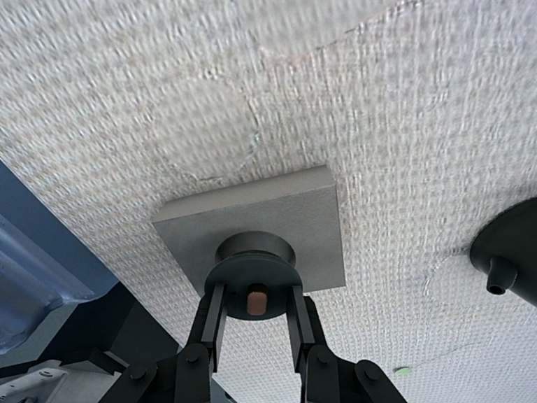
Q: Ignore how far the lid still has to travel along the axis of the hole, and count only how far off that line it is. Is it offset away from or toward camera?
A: Toward
